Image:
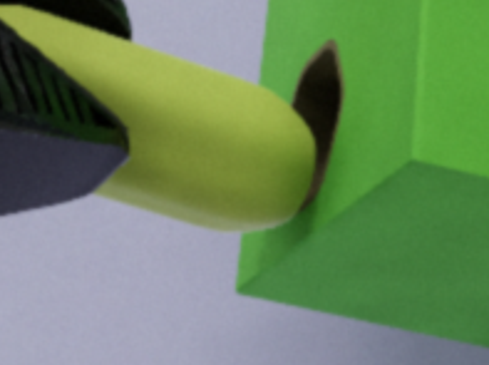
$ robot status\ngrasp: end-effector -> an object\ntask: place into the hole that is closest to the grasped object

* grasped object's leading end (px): [295, 177]
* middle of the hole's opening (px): [309, 128]
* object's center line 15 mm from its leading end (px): [196, 145]
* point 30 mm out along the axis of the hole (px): [105, 80]
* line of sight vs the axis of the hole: 73°
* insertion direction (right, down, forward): [0.96, 0.24, 0.17]
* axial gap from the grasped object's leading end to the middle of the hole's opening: 2 mm
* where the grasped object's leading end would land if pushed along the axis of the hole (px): [306, 179]
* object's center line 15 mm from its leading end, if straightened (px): [191, 153]
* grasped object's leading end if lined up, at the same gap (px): [298, 125]
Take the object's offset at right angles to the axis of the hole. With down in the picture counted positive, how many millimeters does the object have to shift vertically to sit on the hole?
-7 mm
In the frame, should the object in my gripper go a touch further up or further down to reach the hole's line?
up
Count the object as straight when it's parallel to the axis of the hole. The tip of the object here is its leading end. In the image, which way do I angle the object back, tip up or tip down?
Tip up
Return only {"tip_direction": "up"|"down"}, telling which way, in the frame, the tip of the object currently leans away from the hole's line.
{"tip_direction": "down"}
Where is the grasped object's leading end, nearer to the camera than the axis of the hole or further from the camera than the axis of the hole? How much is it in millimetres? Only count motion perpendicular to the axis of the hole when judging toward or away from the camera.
4 mm nearer
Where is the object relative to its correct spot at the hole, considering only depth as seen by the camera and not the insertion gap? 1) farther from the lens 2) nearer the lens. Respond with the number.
2
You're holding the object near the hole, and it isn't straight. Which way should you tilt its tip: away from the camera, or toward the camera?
toward
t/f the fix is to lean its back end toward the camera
false
